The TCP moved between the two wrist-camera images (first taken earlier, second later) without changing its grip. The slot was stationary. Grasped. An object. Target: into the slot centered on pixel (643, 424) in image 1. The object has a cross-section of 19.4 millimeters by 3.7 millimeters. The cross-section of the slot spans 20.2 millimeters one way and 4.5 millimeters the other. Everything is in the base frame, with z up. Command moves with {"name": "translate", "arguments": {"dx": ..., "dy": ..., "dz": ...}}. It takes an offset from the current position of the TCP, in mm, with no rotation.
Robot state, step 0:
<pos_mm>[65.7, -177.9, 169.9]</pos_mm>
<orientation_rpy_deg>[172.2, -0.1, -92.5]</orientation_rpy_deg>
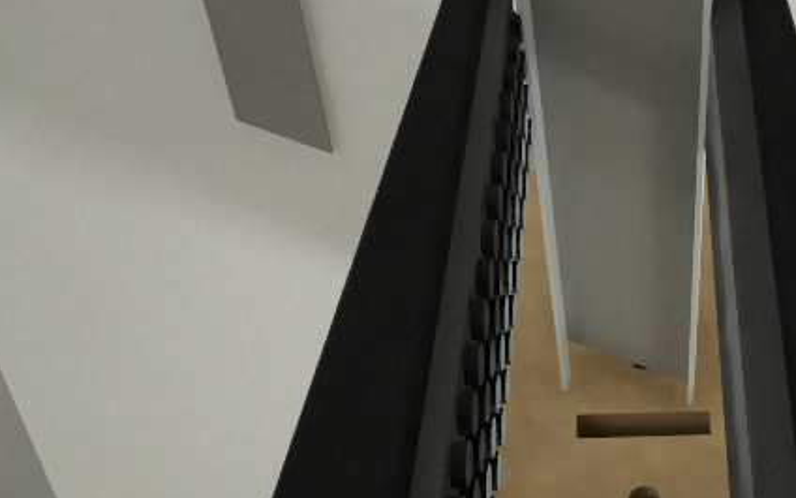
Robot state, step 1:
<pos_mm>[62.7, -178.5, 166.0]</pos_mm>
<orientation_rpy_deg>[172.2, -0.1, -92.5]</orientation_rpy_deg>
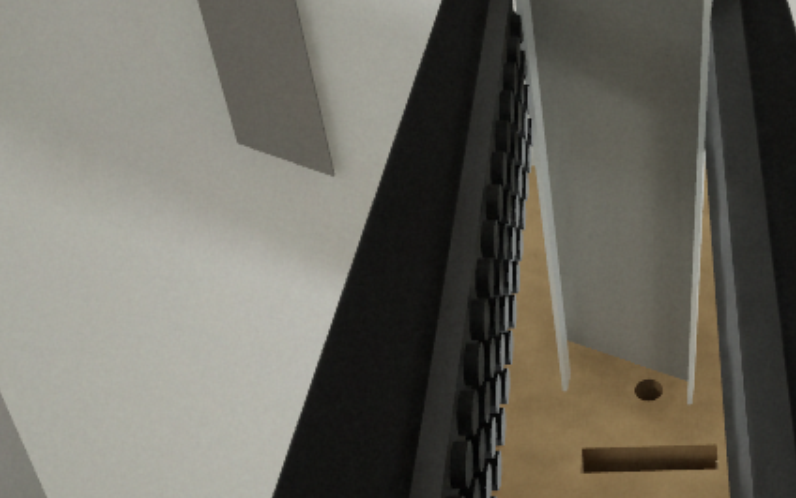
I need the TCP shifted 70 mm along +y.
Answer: {"name": "translate", "arguments": {"dx": 0.0, "dy": 70.0, "dz": 0.0}}
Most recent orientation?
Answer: [172.2, -0.1, -92.5]
